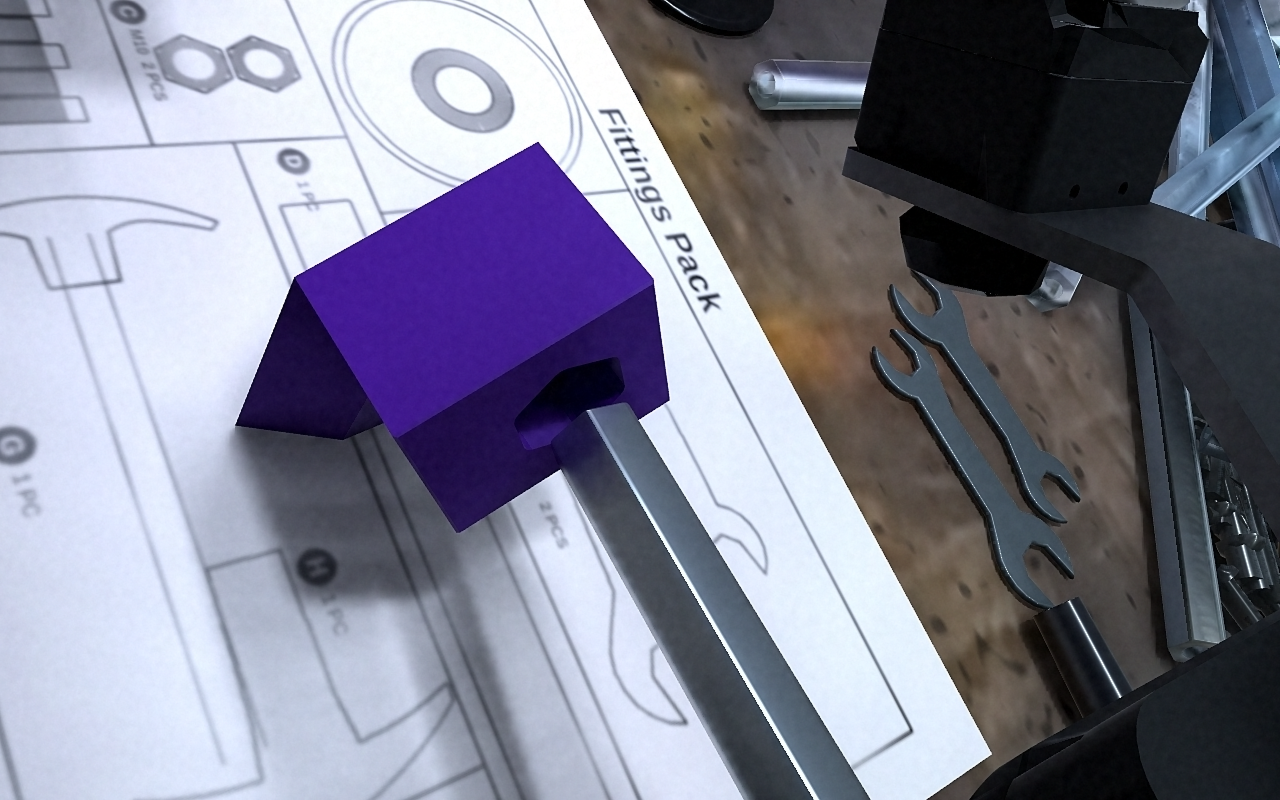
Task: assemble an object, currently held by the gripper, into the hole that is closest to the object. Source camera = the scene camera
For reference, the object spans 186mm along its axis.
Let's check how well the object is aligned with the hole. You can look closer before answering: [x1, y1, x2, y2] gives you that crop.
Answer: [450, 320, 920, 790]
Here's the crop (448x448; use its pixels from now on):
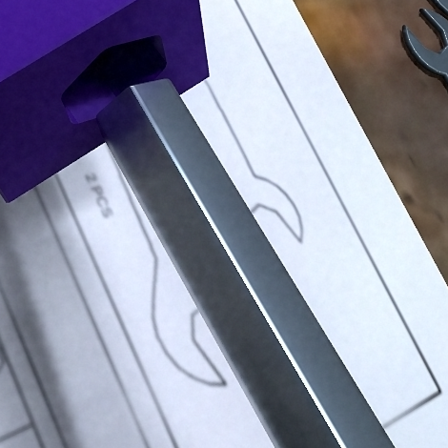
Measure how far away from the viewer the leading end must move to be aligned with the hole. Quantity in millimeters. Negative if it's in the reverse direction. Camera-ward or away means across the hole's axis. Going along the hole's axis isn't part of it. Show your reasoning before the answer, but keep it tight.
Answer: Leading end at [134, 106], hole at [115, 80]
Gap along the axis ≈ 3.5 mm
Pushed straight in, it lands at [125, 93]
Its miss has a component of 16.4 px away from the viewer
Scale that way ≈ 2.4 px/mm
Offset = 16.4 / 2.4 = 6.8 mm
So: -6.8
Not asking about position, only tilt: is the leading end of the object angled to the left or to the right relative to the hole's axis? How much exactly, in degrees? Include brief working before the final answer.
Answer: Leading end at [134, 106]
50 mm back along its center line: [264, 330]
If it were straight, that would be at [287, 314]
The difference has a component of 27.0 px to the left
At about 5.78 px/mm, that's 27.0 / 5.78 = 4.7 mm
Its rear end leans asin(4.7 / 50) = 5° that way, so its leading end points to the right
So: 5° right
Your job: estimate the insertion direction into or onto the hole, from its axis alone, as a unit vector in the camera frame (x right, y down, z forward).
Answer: [-0.55, -0.71, 0.44]
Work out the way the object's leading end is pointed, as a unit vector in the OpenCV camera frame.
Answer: [-0.47, -0.76, 0.45]
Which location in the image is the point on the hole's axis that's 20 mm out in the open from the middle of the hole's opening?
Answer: [172, 158]
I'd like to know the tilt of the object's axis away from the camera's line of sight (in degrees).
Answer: 64
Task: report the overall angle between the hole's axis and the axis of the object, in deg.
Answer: 5
